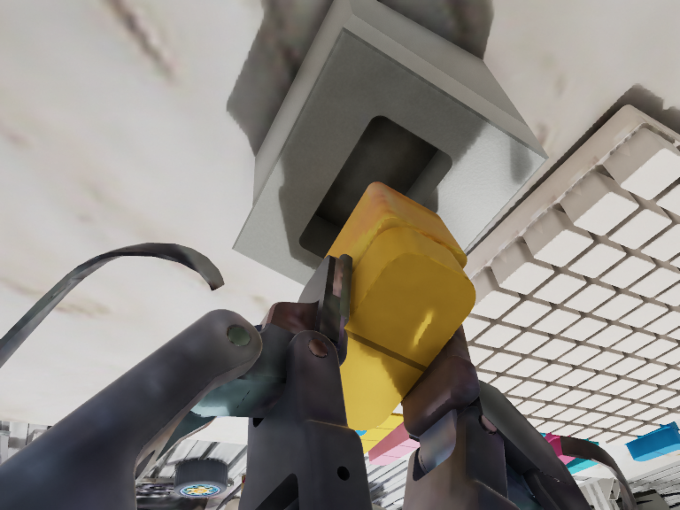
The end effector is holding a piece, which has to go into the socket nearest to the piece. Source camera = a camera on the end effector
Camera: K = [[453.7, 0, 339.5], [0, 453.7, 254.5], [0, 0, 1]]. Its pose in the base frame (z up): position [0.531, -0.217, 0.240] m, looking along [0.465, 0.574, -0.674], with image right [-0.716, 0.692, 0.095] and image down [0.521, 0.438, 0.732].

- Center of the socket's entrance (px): (369, 205)
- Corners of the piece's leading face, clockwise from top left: (373, 177), (444, 218), (358, 341), (291, 310)
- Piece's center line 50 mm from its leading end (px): (381, 337)
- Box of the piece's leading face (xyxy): [291, 177, 444, 341]
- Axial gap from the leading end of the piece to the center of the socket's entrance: 12.7 mm
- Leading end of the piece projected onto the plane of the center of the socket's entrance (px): (367, 248)
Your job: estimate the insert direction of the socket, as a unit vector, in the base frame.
[0.00, 0.31, -0.95]
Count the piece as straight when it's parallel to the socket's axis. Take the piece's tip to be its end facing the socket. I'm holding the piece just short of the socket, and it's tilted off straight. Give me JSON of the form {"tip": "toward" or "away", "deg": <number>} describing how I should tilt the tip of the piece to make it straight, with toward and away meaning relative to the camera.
{"tip": "toward", "deg": 11.4}
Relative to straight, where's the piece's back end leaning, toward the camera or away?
It's leaning toward the camera.
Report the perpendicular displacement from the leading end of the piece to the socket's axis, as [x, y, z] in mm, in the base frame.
[-14.3, -14.1, -4.6]
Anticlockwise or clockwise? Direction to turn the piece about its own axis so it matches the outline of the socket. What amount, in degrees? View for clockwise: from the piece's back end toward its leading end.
Anticlockwise, 0.8°
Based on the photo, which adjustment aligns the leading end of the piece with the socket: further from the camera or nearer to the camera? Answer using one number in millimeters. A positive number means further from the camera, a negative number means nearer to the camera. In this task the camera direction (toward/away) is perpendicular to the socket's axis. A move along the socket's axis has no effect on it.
-20.5
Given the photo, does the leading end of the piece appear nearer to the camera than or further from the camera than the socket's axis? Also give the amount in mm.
Further, 20.5 mm
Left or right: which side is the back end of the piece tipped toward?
Right
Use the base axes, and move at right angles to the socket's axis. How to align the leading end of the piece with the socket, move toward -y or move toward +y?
-y
